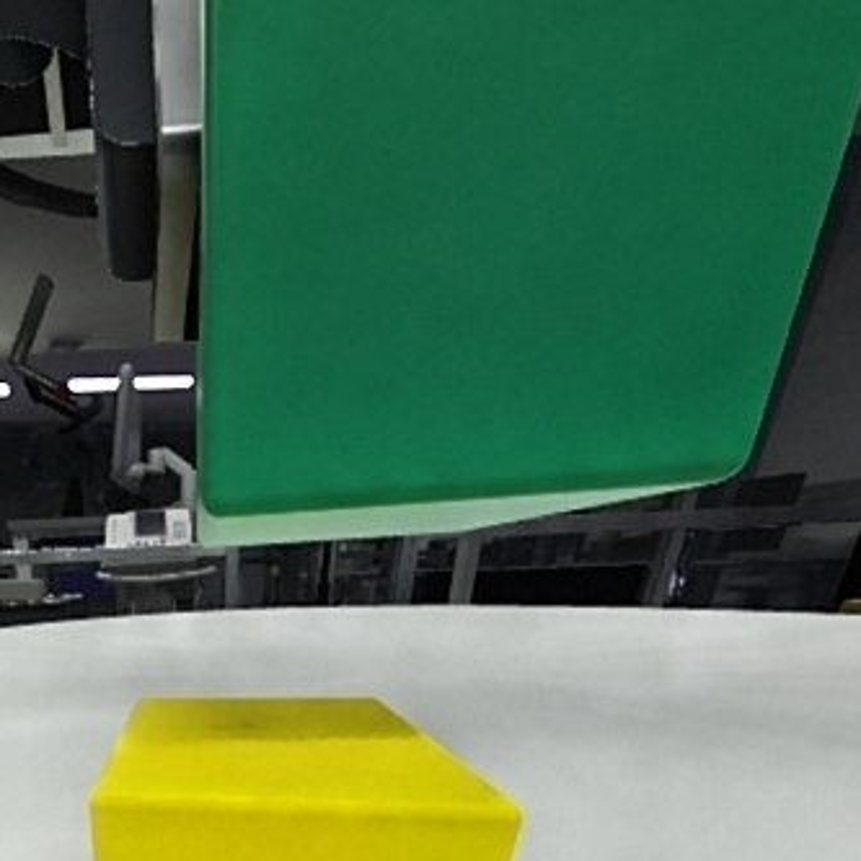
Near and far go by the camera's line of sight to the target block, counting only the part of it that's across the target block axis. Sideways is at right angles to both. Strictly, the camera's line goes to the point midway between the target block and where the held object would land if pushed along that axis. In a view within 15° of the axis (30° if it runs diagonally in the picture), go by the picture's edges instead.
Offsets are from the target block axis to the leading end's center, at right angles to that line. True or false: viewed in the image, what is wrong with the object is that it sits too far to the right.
True

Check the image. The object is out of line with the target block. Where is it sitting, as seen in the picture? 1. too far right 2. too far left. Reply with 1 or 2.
1

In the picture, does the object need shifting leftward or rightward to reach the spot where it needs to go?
It needs shifting leftward.

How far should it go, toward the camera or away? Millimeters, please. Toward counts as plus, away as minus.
+9 mm

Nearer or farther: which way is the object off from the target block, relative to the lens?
Farther

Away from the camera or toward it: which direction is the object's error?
Away from the camera.
